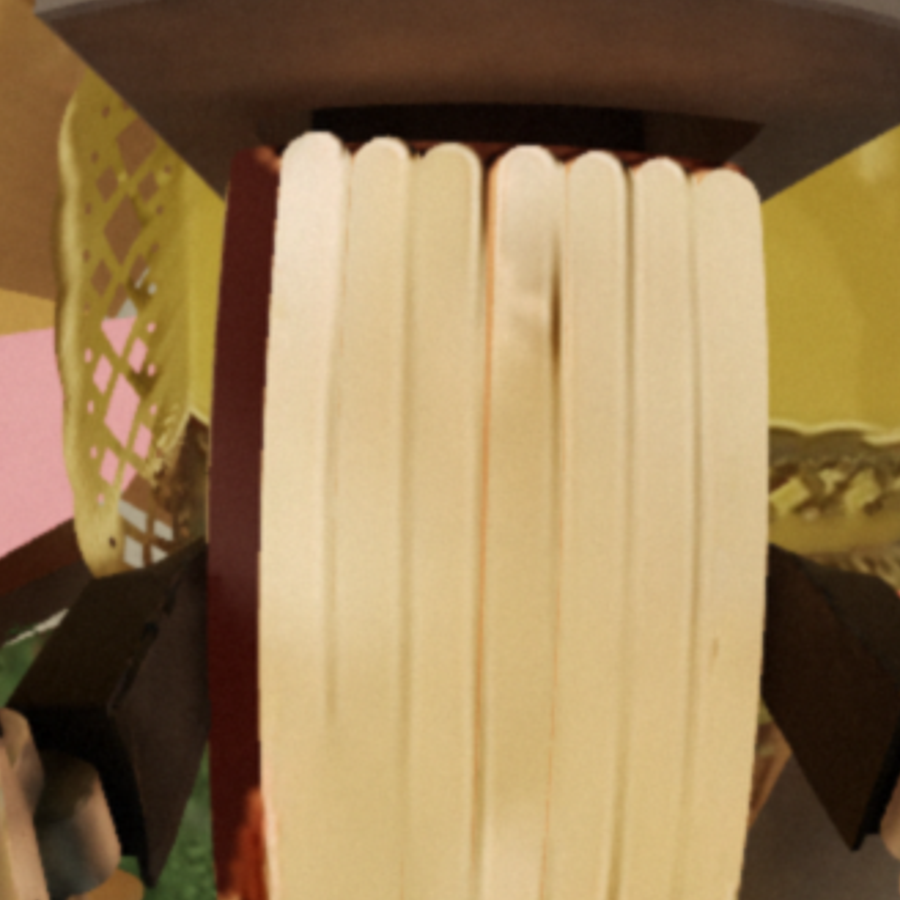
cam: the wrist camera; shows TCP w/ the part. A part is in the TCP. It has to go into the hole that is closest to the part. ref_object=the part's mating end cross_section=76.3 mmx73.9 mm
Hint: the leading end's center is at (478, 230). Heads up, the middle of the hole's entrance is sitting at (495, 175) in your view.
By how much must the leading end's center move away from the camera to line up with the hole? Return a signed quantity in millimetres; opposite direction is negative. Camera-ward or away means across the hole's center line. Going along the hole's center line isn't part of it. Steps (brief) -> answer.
Leading end at (478, 230), hole at (495, 175)
Gap along the axis ≈ 12.8 mm
Pushed straight in, it lands at (476, 163)
Its miss has a component of 12.1 px nearer to the camera
Scale that way ≈ 1.55 px/mm
Offset = 12.1 / 1.55 = 7.8 mm
Answer: 7.8

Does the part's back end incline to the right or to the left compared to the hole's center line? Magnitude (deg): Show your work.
Leading end at (478, 230)
50 mm back along its center line: (476, 509)
If it were straight, that would be at (484, 508)
The difference has a component of 6.7 px to the left
At about 5.78 px/mm, that's 6.7 / 5.78 = 1.2 mm
Its back end leans asin(1.2 / 50) = 1° that way, so its leading end points to the right
Answer: 1 degree left

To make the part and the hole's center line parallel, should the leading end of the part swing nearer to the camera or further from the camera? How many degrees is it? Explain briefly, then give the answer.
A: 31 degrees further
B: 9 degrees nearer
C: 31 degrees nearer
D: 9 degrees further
If it were straight, the part would be seen about 77° from end-on
It's seen about 68° from end-on
Its back end leans 77 - 68 = 9° nearer to the camera, so its leading end points further from the camera
Answer: B

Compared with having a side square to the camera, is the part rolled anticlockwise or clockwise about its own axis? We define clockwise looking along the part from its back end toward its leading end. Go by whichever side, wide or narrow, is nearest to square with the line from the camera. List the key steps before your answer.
Across its leading end, its midline runs from (262, 232) to (686, 245)
Square to the camera, that would run from (266, 237) to (690, 240)
So it's rolled about 4° clockwise
Answer: clockwise

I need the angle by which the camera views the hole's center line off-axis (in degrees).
73

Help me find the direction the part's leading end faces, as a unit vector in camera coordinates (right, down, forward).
[0.01, -0.99, -0.11]
